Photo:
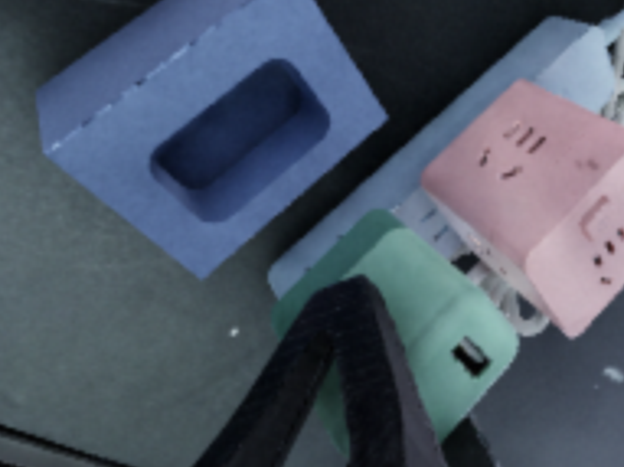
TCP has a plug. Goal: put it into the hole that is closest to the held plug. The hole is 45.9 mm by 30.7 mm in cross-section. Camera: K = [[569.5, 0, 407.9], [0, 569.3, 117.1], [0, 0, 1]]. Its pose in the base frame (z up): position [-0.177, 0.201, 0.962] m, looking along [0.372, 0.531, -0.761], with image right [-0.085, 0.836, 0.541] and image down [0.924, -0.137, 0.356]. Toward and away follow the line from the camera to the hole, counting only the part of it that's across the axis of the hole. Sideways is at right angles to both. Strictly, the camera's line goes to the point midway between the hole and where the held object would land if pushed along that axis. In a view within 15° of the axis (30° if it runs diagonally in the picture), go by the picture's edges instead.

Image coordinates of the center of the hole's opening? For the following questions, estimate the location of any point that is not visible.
[246, 142]
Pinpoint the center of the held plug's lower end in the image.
[326, 255]
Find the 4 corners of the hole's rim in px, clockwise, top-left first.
[136, 163], [282, 48], [338, 126], [213, 232]
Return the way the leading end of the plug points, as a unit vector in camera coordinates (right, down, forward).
[-0.50, -0.26, 0.83]
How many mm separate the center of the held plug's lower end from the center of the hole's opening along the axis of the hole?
14 mm
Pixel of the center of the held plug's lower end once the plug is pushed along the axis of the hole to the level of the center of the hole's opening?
[306, 230]
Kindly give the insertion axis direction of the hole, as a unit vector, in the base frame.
[0.00, 0.00, -1.00]
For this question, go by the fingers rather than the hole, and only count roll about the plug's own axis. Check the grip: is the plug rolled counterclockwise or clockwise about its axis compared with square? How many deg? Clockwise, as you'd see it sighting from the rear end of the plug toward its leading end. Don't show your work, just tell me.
counterclockwise, 1 degree
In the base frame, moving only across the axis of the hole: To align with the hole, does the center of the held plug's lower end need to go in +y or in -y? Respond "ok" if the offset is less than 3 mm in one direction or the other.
-y
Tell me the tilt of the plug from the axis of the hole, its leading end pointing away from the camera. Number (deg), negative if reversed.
+7
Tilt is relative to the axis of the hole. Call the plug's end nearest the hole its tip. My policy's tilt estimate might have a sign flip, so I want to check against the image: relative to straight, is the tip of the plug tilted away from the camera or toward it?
The tip is tilted away from the camera.
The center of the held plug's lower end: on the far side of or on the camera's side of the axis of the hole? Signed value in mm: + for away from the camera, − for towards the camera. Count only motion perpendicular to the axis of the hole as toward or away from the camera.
+38
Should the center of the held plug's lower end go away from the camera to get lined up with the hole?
no
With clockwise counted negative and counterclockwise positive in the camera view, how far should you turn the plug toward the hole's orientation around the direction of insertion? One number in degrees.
-3°
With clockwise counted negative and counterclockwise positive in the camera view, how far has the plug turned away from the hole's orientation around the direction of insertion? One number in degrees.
+3°
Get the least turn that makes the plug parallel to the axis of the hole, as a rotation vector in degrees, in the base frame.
[-3, 6, 0]
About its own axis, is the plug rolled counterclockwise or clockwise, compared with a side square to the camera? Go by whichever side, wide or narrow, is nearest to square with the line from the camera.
counterclockwise
